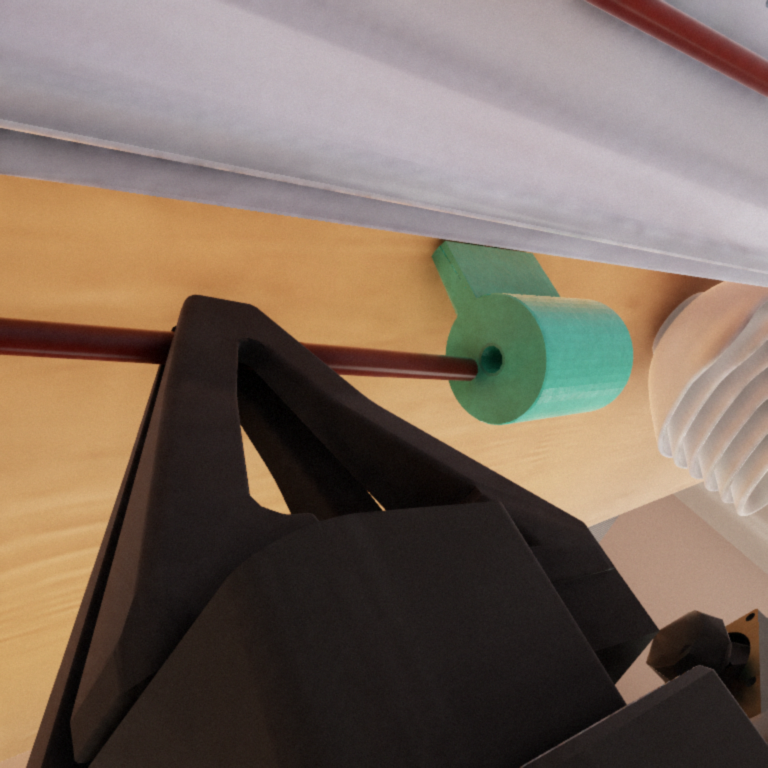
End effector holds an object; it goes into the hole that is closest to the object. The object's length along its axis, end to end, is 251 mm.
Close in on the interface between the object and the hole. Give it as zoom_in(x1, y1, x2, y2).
zoom_in(400, 300, 550, 450)
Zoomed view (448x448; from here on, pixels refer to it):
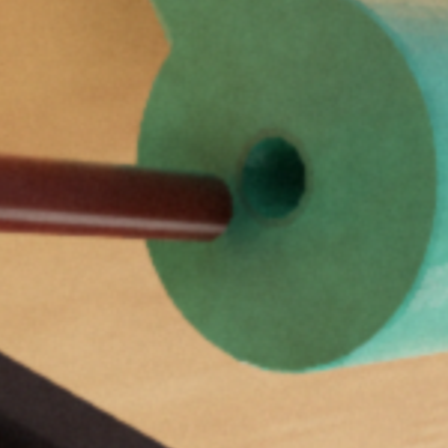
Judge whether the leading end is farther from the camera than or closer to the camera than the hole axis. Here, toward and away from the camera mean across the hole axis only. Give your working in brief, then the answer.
Leading end at x=204, y=207, hole at x=273, y=178
Gap along the axis ≈ 1.8 mm
Pushed straight in, it lands at x=218, y=206
Its miss has a component of 56.4 px farther from the camera
Scale that way ≈ 8.36 px/mm
Offset = 56.4 / 8.36 = 6.7 mm
=> farther
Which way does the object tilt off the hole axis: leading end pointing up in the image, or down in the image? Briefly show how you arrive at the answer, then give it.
Leading end at x=204, y=207
20 mm back along its center line: x=56, y=196
If it were straight, that would be at x=44, y=216
The difference has a component of 19.0 px up in the image
At about 11.8 px/mm, that's 19.0 / 11.8 = 1.6 mm
Its tail end leans asin(1.6 / 20) = 5° that way, so its leading end points down in the image
=> down
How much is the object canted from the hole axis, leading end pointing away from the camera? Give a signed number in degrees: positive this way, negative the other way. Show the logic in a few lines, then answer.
Leading end at x=204, y=207
20 mm back along its center line: x=56, y=196
If it were straight, that would be at x=44, y=216
The difference has a component of 11.3 px closer to the camera
At about 8.0 px/mm, that's 11.3 / 8.0 = 1.4 mm
Its tail end leans asin(1.4 / 20) = 4° that way, so its leading end points farther from the camera
=> 4
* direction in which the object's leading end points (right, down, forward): [0.73, 0.03, 0.69]
